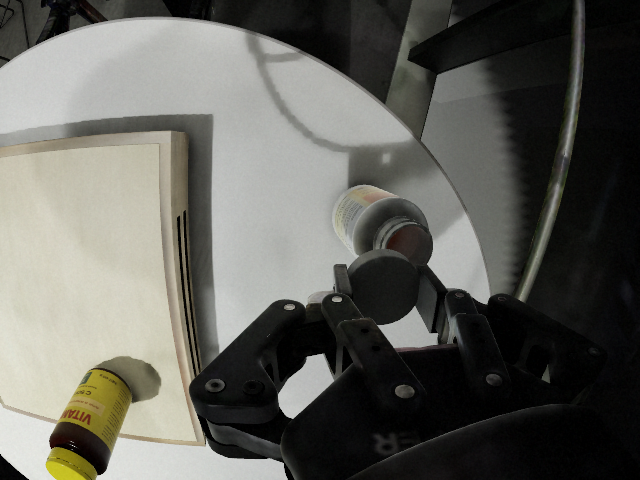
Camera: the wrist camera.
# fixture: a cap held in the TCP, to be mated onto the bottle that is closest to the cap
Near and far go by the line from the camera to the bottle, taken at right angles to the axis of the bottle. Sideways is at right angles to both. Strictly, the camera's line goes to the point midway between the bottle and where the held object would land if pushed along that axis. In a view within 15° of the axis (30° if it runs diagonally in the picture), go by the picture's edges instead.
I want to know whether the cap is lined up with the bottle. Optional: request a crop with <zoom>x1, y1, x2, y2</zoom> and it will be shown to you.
<zoom>270, 160, 510, 400</zoom>
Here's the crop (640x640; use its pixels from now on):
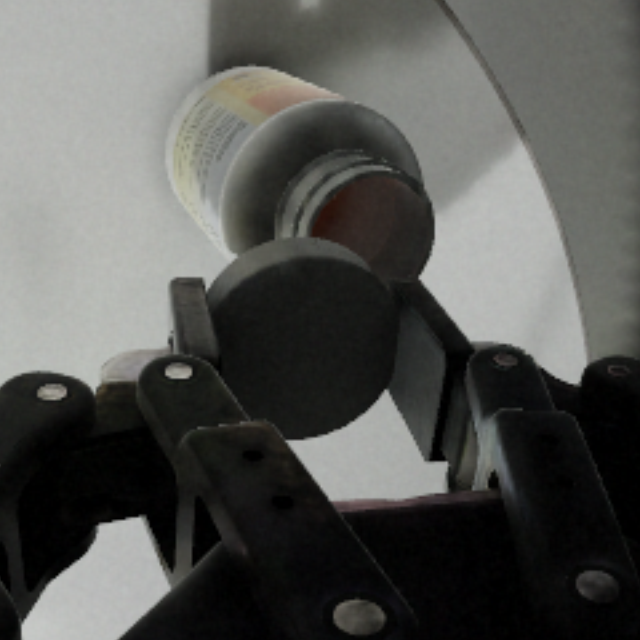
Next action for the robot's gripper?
Swing the cap's back end 6.2 deg toward the top of the picture and 6.6 deg to the far side, pivoting on its leading end. Move the cap 25 mm toward the top of the picture and 13 mm to the far side. Then guide it straight on.
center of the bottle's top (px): [371, 242]
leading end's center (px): [293, 329]
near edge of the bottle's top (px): [324, 195]
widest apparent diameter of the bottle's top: 148 px
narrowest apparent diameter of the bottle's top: 125 px
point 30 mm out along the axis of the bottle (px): [433, 290]
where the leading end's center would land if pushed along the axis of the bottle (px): [259, 289]
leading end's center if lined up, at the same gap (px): [415, 276]
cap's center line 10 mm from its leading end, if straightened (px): [310, 351]
